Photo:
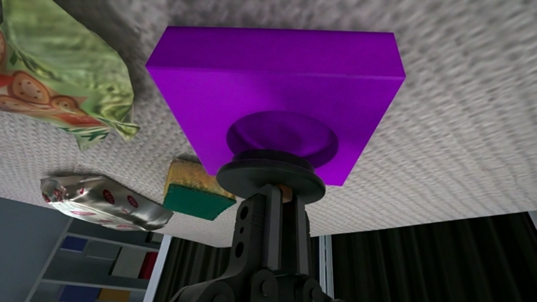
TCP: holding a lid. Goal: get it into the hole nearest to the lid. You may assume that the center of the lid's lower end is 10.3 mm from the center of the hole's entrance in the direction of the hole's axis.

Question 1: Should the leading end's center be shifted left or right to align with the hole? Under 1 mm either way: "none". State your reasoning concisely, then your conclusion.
Leading end at [272, 169], hole at [281, 147]
Gap along the axis ≈ 10.3 mm
Pushed straight in, it lands at [274, 153]
Its miss has a component of 6.3 px left
Scale that way ≈ 1.73 px/mm
Offset = 6.3 / 1.73 = 3.6 mm
So: right

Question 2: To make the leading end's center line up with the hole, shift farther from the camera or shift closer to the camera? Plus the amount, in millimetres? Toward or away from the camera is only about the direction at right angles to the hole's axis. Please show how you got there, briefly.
Leading end at [272, 169], hole at [281, 147]
Gap along the axis ≈ 10.3 mm
Pushed straight in, it lands at [274, 153]
Its miss has a component of 6.9 px farther from the camera
Scale that way ≈ 0.9 px/mm
Offset = 6.9 / 0.9 = 7.7 mm
So: 7.7 mm closer

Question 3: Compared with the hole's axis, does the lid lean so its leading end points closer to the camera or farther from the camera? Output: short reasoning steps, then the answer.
Leading end at [272, 169]
10 mm back along its center line: [270, 185]
If it were straight, that would be at [270, 185]
The difference has a component of 0.4 px farther from the camera
At about 0.71 px/mm, that's 0.4 / 0.71 = 0.6 mm
Its tail end leans asin(0.6 / 10) = 3° that way, so its leading end points closer to the camera
So: closer

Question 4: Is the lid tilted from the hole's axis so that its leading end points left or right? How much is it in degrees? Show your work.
Leading end at [272, 169]
10 mm back along its center line: [270, 185]
If it were straight, that would be at [270, 185]
The difference has a component of 0.5 px left
At about 1.82 px/mm, that's 0.5 / 1.82 = 0.3 mm
Its tail end leans asin(0.3 / 10) = 2° that way, so its leading end points right
So: 2 degrees right

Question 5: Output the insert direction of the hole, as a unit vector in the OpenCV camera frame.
[0.11, -0.85, 0.52]

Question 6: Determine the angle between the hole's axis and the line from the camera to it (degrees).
58

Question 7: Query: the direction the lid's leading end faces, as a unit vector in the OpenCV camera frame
[0.13, -0.88, 0.46]
